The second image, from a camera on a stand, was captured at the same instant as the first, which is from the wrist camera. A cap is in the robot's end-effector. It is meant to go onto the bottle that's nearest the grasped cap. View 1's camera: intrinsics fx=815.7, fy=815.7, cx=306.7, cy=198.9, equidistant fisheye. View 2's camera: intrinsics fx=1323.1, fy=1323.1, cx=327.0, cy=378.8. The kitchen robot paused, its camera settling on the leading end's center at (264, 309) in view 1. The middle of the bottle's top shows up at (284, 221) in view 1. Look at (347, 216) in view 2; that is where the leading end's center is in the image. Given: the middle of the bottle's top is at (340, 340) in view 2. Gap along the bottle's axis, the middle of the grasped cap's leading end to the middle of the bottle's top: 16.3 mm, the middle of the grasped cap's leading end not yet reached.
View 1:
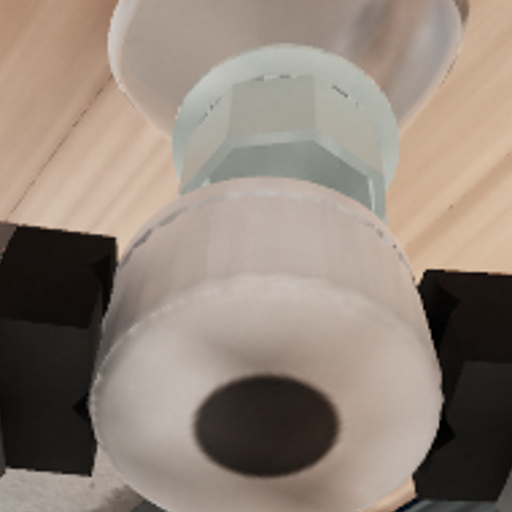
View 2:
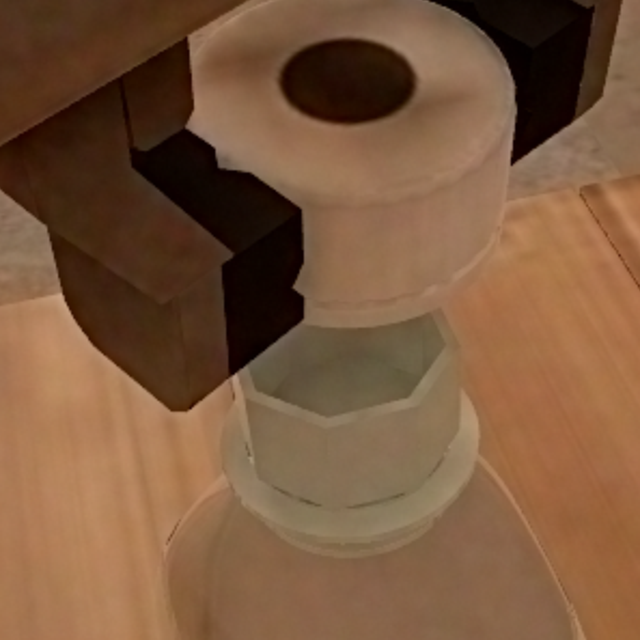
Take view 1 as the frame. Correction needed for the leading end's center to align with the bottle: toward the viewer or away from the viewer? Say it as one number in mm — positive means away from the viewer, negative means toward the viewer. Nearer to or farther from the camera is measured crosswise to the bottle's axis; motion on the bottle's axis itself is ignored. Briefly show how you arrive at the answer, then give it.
View 1: leading end at (264, 309), bottle at (284, 221)
View 2: leading end at (347, 216), bottle at (340, 340)
Let g be the gap along the axis, d the offset away from view 1's camera, and s the offset to the right in view 1
s ≈ -2.1 mm
In view 1 it looks 9.2 mm out along the axis: 0.59 g + 0.8 d + 0.01 s = 9.2
In view 2 it looks 1.9 mm across the axis (right is positive): -0.75 d - 0.66 s = 1.9
Solving: g = 16.6 mm, d = -0.7 mm
Answer: 0.7
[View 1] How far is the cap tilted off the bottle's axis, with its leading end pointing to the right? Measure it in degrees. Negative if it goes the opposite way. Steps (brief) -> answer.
Leading end at (264, 309)
10 mm back along its center line: (265, 373)
If it were straight, that would be at (261, 380)
The difference has a component of 3.4 px to the right
At about 10.63 px/mm, that's 3.4 / 10.63 = 0.3 mm
Its rear end leans asin(0.3 / 10) = 2° that way, so its leading end points to the left
Answer: -2
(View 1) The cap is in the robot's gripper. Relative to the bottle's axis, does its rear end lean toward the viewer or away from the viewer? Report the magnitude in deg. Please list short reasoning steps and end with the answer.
Leading end at (264, 309)
10 mm back along its center line: (265, 373)
If it were straight, that would be at (261, 380)
The difference has a component of 7.0 px toward the viewer
At about 7.14 px/mm, that's 7.0 / 7.14 = 1.0 mm
Its rear end leans asin(1.0 / 10) = 6° that way, so its leading end points away from the viewer
Answer: 6° toward
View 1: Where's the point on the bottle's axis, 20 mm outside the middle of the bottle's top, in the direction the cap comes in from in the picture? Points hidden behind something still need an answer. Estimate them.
(283, 339)
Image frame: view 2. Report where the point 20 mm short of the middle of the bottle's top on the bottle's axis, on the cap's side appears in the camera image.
(328, 197)
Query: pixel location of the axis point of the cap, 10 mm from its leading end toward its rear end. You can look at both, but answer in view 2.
(347, 141)
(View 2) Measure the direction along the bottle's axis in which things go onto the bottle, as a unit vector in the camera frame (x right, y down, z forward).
[0.07, 0.70, 0.71]
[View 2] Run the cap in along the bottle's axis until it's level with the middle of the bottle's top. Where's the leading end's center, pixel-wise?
(356, 331)
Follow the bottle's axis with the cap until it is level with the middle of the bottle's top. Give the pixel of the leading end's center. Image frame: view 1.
(267, 216)
